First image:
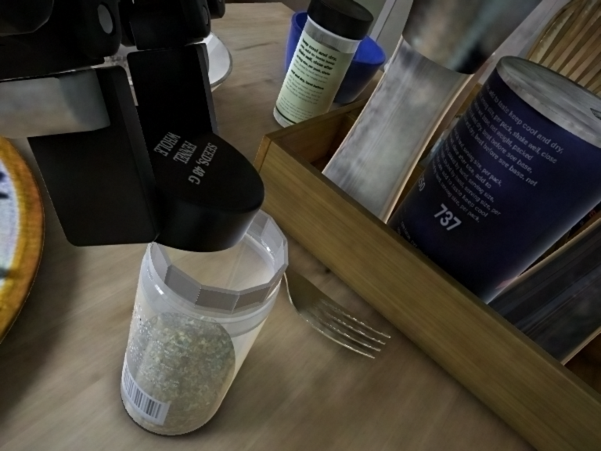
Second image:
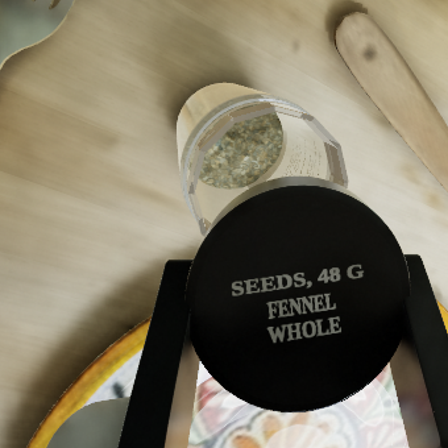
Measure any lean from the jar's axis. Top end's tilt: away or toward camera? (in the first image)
away

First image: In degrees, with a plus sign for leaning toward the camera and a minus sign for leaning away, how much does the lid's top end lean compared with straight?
-12°

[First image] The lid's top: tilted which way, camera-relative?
Away from the camera.

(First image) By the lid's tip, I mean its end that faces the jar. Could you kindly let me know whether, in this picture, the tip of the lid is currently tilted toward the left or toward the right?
The tip is tilted toward the left.

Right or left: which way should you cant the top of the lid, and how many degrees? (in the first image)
Left, 10 degrees

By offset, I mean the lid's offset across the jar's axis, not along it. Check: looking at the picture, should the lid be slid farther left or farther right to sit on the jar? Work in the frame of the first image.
Farther right
